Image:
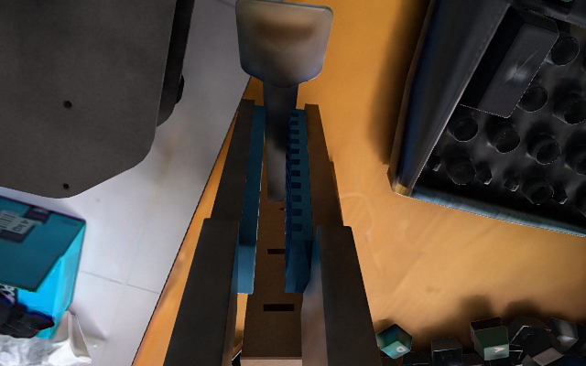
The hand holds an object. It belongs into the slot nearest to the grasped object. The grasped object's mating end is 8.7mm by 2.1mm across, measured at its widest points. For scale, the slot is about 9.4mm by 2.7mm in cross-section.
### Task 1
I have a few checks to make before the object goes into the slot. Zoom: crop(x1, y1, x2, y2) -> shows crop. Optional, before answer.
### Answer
crop(140, 60, 360, 280)
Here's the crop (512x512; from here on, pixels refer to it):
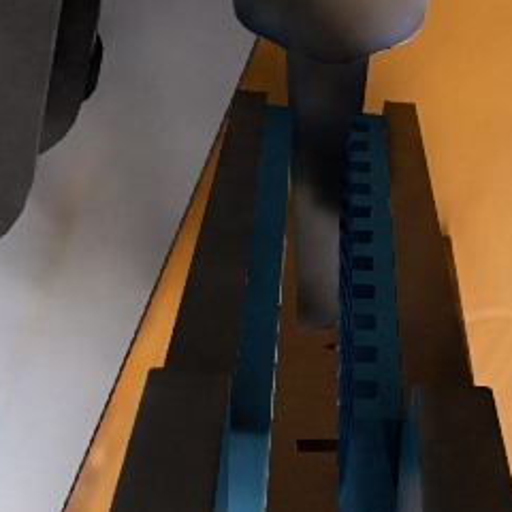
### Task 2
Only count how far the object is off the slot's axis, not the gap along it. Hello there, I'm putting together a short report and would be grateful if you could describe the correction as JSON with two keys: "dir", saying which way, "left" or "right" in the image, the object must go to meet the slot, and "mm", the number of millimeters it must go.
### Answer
{"dir": "right", "mm": 1}
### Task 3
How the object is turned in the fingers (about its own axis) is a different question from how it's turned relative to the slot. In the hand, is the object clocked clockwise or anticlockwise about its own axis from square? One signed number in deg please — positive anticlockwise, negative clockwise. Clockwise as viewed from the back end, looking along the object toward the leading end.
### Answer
0
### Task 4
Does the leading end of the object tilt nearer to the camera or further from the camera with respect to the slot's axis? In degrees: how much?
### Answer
5 degrees further
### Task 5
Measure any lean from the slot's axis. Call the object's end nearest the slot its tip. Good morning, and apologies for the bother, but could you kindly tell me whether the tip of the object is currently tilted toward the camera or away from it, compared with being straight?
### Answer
Away
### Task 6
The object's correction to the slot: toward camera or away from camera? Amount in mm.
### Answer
Away from camera, 3 mm.
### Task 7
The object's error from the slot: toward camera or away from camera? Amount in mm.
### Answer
Toward camera, 3 mm.
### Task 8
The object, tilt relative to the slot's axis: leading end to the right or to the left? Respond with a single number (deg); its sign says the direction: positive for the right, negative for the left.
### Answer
-4
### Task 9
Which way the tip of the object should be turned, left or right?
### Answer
It should be turned to the right.
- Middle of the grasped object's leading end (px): [316, 331]
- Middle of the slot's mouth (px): [327, 445]
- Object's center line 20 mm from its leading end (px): [323, 205]
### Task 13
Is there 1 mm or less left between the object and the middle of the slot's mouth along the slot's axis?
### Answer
No
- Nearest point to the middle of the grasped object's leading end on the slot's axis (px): [322, 318]
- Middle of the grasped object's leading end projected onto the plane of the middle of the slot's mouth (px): [322, 458]
